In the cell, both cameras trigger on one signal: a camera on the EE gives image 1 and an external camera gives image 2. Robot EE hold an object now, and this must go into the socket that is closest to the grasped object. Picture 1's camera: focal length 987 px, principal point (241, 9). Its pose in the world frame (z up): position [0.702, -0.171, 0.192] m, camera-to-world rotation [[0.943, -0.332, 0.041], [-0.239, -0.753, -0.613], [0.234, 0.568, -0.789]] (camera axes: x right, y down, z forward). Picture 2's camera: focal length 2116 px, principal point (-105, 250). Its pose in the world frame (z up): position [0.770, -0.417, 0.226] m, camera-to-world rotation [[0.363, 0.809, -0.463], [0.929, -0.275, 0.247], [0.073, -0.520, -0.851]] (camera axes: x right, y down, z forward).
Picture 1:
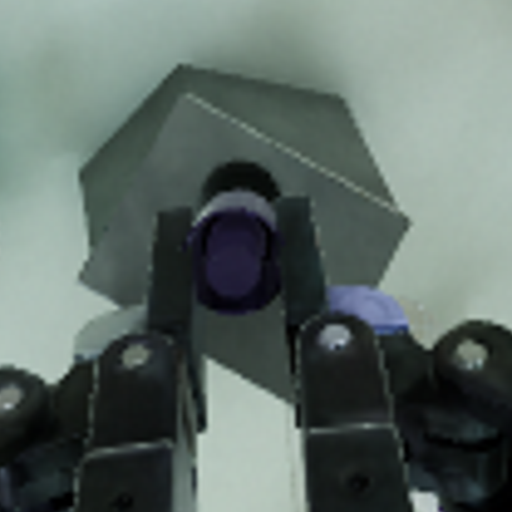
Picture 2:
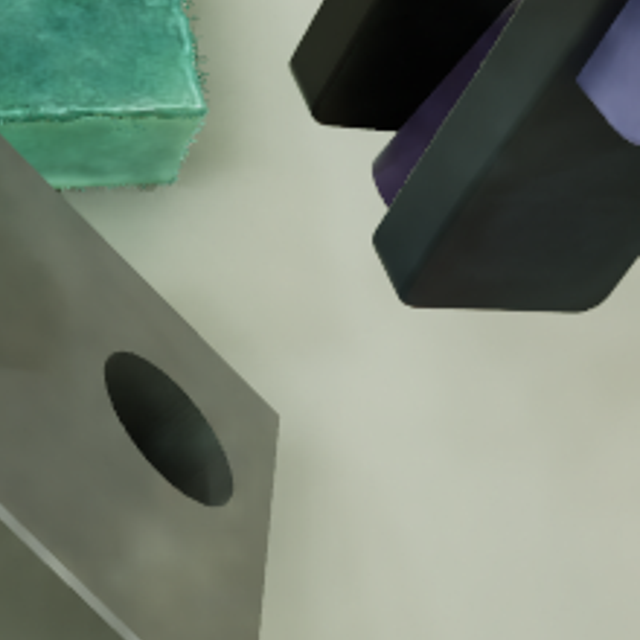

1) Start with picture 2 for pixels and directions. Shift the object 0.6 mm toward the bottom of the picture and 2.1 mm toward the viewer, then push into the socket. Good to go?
No. That move goes the wrong way. Swing the object's rear end 5° toward the bottom of the picture and 5° away from the viewer, pivoting on its leading end. Shift the object 0.6 mm toward the bottom of the picture and 2.1 mm away from the viewer. Then push it straight in.
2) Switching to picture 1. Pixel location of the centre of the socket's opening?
(239, 201)
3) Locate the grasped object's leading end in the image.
(239, 228)
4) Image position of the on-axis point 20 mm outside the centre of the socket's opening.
(236, 210)
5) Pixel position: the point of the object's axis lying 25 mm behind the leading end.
(233, 266)
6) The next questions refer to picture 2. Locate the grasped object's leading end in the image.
(431, 219)
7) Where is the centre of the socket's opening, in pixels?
(169, 427)
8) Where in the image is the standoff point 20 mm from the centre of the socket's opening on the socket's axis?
(322, 311)
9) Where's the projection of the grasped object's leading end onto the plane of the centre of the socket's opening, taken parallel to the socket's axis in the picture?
(159, 427)
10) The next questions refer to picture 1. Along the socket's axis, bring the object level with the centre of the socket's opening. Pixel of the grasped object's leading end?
(244, 210)
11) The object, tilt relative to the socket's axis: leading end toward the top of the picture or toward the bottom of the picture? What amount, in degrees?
up, 7°
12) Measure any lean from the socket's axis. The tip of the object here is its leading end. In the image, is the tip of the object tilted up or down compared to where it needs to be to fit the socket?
up
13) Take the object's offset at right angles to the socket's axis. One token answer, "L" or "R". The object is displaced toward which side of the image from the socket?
R
